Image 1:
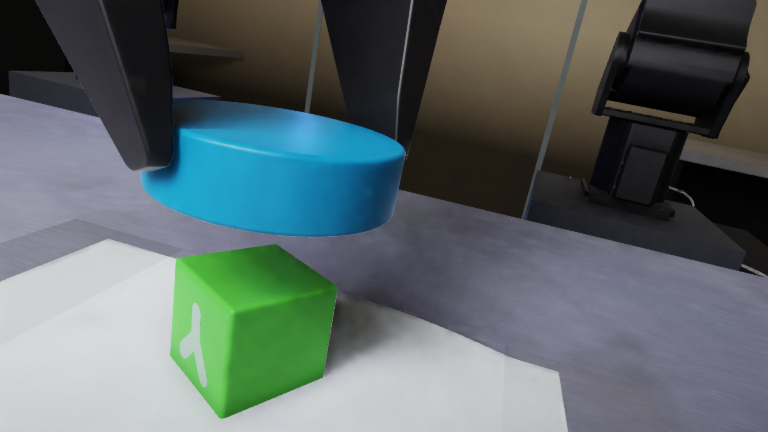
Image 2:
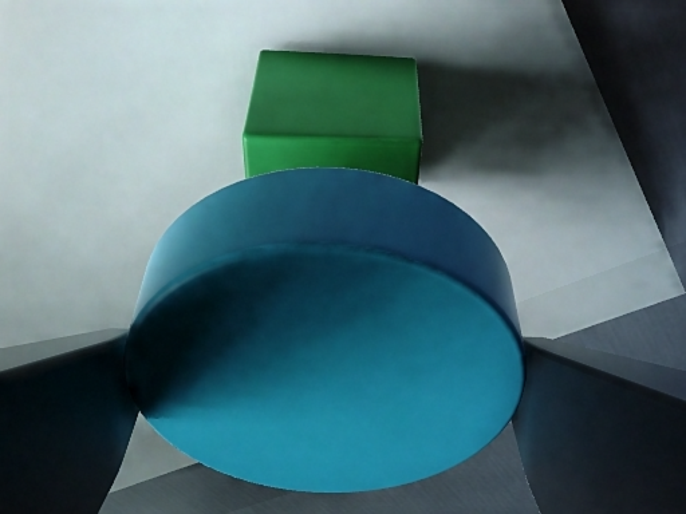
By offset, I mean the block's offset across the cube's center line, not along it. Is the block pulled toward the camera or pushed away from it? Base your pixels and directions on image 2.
pushed
